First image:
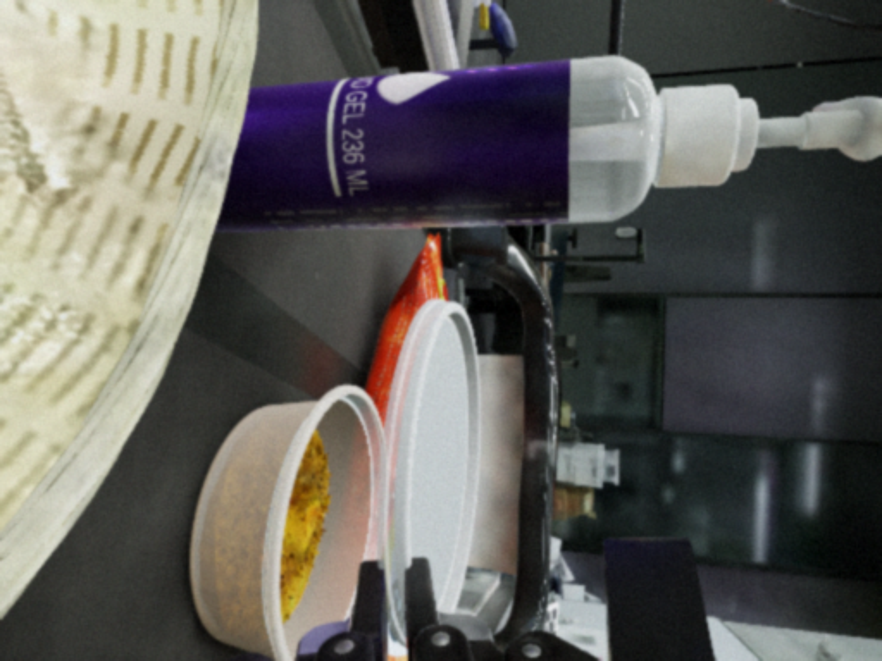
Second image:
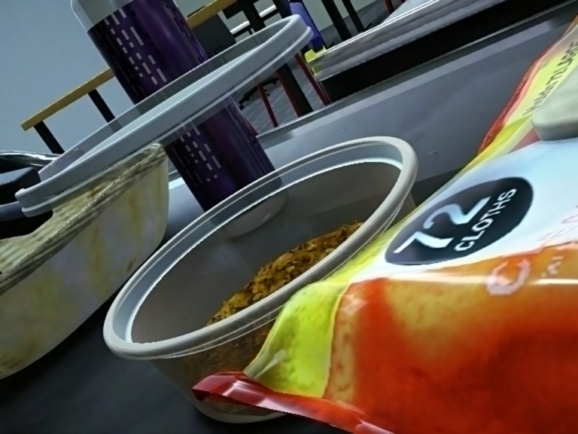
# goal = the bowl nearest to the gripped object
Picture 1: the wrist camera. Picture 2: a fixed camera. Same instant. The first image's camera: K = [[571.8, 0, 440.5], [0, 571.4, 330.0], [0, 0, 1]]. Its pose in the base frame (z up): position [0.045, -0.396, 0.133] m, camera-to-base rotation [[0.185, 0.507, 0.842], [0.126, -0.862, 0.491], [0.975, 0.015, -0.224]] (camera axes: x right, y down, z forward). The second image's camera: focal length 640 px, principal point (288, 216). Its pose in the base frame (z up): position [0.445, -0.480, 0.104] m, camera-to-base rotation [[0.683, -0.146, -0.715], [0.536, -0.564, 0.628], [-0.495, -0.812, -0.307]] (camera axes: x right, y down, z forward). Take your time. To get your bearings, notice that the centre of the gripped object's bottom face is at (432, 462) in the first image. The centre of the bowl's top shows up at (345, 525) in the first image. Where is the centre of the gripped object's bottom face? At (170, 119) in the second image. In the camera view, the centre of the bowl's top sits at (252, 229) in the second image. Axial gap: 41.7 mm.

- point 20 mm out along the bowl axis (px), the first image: (390, 530)
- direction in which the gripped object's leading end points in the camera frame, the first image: [-0.97, -0.02, 0.23]
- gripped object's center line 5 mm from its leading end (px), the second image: (162, 107)
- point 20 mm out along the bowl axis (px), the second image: (220, 180)
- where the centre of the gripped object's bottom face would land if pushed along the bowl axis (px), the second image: (229, 210)
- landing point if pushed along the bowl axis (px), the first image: (329, 455)
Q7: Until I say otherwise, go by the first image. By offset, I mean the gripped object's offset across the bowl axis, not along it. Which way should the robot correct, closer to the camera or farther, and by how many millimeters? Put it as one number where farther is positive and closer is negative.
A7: +26.6 mm
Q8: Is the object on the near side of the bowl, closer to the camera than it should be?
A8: Yes
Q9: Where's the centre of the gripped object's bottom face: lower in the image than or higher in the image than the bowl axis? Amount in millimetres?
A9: 26.9 mm higher
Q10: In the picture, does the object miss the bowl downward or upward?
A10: It misses upward in the picture.
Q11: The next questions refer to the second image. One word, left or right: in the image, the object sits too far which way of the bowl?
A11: left
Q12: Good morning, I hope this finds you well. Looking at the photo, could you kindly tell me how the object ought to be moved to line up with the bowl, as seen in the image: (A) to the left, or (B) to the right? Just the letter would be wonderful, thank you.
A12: B
